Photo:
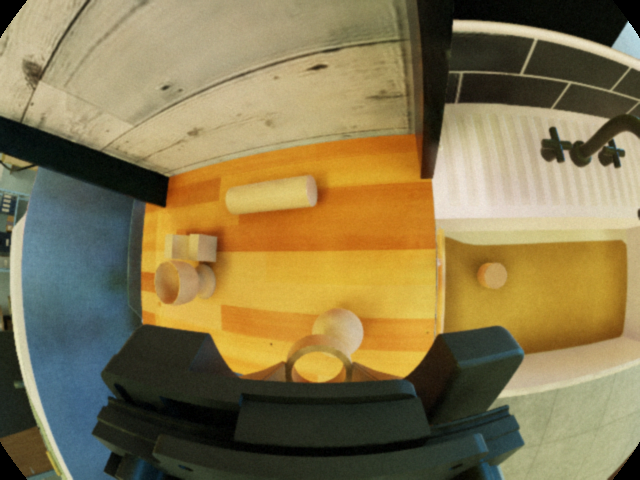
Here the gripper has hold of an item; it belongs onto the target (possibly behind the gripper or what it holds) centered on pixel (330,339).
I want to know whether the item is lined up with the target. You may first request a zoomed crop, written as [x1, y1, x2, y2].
[270, 310, 380, 420]
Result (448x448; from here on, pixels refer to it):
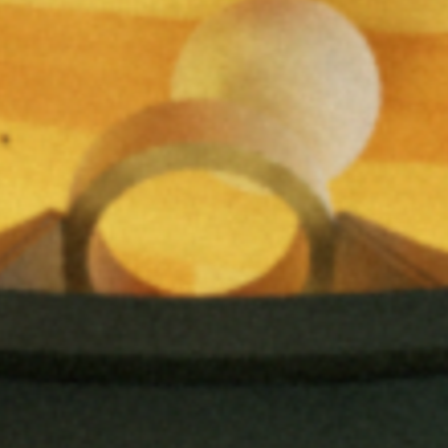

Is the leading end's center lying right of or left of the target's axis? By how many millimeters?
right, 0.2 mm

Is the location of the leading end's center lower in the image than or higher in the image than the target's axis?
lower

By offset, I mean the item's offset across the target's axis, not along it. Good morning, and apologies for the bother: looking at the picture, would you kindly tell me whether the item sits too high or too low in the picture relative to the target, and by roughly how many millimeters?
Too low, by 8.7 mm

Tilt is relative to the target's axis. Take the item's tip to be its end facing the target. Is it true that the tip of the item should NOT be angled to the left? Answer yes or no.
yes
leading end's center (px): (198, 213)
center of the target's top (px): (245, 119)
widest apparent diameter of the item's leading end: 259 px
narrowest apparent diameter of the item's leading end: 216 px
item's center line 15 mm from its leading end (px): (198, 262)
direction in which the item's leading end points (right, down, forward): [-0.01, -0.06, 1.00]
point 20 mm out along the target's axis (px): (209, 151)
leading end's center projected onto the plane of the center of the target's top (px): (246, 165)
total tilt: 21°
